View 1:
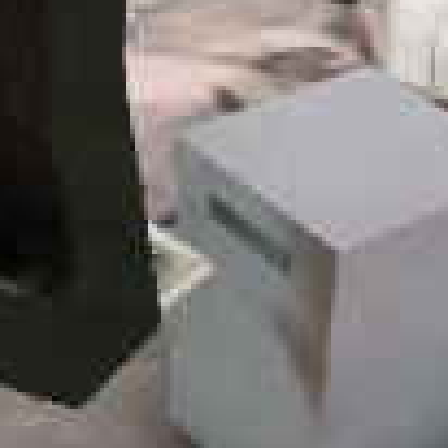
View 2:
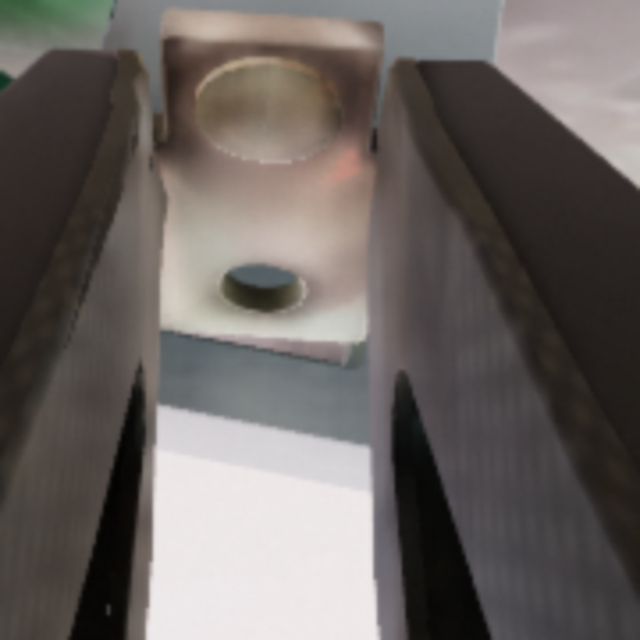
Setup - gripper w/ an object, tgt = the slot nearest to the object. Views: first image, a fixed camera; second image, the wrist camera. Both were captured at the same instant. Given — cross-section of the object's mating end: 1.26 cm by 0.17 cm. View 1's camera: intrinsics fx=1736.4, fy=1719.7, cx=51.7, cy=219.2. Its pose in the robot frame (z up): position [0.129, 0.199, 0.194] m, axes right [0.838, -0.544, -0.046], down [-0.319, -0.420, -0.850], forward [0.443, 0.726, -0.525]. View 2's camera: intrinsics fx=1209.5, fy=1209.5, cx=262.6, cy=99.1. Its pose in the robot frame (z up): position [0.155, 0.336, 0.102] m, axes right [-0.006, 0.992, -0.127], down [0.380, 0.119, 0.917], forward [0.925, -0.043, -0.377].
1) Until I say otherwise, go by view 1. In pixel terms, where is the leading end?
(178, 243)
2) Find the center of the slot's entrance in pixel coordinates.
(248, 233)
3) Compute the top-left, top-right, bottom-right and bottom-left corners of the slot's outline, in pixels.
(212, 196), (286, 251), (284, 272), (211, 216)
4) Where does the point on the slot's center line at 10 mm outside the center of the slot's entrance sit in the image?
(179, 261)
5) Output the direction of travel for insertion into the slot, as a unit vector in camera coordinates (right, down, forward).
[0.84, -0.32, 0.44]
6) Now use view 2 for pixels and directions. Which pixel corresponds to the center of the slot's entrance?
(253, 325)
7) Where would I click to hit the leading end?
(260, 325)
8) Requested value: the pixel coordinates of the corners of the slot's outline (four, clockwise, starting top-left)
(160, 286), (355, 323), (348, 365), (150, 327)
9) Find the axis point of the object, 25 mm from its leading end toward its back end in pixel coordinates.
(272, 37)
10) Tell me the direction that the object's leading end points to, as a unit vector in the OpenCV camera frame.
[-0.02, 0.67, 0.75]
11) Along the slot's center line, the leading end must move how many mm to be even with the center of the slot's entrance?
10 mm
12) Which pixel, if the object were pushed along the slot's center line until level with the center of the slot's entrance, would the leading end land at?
(260, 354)
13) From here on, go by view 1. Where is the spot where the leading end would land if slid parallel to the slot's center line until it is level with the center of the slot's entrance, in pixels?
(244, 217)
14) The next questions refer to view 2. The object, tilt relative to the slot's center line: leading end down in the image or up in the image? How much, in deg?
down, 19°
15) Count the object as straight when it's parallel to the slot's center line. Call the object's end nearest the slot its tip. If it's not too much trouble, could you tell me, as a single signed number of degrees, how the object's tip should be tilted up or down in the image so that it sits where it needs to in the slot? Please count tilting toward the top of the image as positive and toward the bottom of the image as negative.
+19°
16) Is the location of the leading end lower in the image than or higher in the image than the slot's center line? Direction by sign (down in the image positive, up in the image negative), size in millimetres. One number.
+2
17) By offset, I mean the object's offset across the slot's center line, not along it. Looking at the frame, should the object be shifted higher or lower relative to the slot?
Higher
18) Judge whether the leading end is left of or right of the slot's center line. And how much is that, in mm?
0 mm
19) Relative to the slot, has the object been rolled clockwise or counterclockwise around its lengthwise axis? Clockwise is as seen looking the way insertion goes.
counterclockwise
